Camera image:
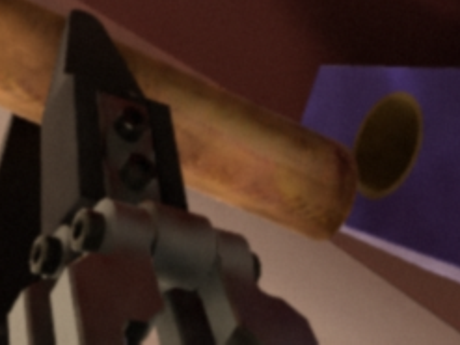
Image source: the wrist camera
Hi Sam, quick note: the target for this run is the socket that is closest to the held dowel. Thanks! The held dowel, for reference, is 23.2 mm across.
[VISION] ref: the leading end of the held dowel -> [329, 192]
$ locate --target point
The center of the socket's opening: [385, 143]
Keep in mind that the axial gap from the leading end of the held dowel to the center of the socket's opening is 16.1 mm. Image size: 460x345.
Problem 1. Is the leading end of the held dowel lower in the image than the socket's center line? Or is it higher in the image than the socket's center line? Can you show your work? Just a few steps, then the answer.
Leading end at [329, 192], socket at [385, 143]
Gap along the axis ≈ 16.1 mm
Pushed straight in, it lands at [385, 217]
Its miss has a component of 66.8 px toward the bottom of the picture
Scale that way ≈ 4.09 px/mm
Offset = 66.8 / 4.09 = 16.3 mm
Final answer: lower

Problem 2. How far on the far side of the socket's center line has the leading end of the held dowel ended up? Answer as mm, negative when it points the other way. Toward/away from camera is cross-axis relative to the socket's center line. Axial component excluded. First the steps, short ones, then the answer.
Leading end at [329, 192], socket at [385, 143]
Gap along the axis ≈ 16.1 mm
Pushed straight in, it lands at [385, 217]
Its miss has a component of 25.7 px to the near side
Scale that way ≈ 2.41 px/mm
Offset = 25.7 / 2.41 = 10.7 mm
Final answer: -10.7

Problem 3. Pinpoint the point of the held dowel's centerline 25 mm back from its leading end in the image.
[240, 152]

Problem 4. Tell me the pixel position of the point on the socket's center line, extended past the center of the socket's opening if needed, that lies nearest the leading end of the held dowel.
[333, 119]
